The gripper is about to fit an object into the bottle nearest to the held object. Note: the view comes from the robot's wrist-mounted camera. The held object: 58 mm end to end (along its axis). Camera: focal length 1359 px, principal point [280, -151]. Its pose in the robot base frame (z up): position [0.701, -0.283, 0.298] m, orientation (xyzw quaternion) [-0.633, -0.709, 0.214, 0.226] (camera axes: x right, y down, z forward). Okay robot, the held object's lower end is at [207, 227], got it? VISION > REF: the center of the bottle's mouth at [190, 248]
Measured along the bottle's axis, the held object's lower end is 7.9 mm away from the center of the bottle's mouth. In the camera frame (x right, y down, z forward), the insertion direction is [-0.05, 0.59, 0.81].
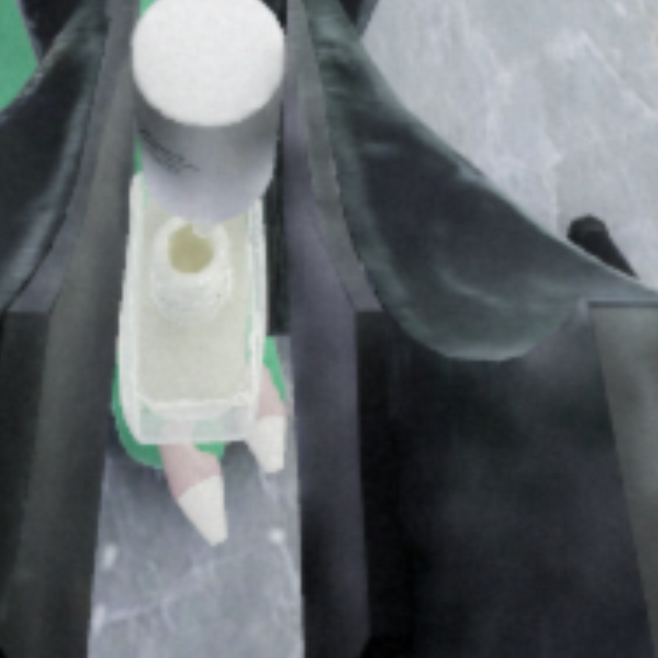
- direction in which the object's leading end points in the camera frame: [-0.05, 0.53, 0.85]
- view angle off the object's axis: 17°
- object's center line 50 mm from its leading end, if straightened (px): [210, 51]
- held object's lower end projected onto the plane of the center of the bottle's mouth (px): [207, 247]
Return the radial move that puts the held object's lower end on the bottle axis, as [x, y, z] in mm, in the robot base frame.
[0.3, -2.3, 0.0]
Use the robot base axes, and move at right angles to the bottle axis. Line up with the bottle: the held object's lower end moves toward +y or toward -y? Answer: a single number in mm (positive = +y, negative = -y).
-2.3
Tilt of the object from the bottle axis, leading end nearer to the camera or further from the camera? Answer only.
further
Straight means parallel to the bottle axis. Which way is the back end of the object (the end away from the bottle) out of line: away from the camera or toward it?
Toward it
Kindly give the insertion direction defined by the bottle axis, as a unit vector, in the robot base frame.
[0.00, 0.00, -1.00]
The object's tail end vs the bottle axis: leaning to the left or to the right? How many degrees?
0°
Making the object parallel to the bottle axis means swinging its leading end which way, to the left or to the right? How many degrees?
0°
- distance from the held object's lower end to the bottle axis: 2.3 mm
